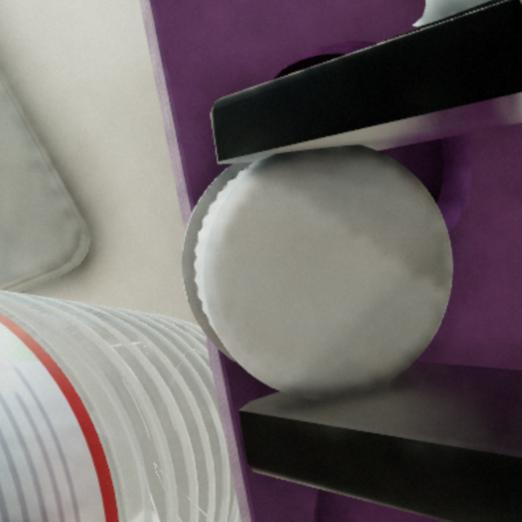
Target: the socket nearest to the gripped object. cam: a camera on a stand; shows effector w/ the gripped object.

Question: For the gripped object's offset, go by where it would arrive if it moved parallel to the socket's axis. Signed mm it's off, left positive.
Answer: 11.6 mm
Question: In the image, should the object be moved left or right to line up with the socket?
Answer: Right
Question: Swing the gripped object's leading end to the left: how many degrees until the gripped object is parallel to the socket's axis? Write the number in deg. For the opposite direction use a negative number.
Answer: 1
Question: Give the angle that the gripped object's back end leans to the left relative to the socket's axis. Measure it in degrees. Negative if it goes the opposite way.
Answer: 1
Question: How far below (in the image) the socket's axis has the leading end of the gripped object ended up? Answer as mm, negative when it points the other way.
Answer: 12.2
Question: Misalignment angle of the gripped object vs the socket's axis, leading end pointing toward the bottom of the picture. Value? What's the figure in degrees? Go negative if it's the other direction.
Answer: 1
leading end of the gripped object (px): (299, 259)
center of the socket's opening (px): (362, 160)
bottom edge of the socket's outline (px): (363, 281)
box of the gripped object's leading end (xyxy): [182, 144, 407, 376]
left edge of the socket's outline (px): (243, 159)
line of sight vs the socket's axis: 18°
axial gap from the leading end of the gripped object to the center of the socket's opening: 11.8 mm
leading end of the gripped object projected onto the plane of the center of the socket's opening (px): (279, 251)
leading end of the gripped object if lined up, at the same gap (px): (392, 156)
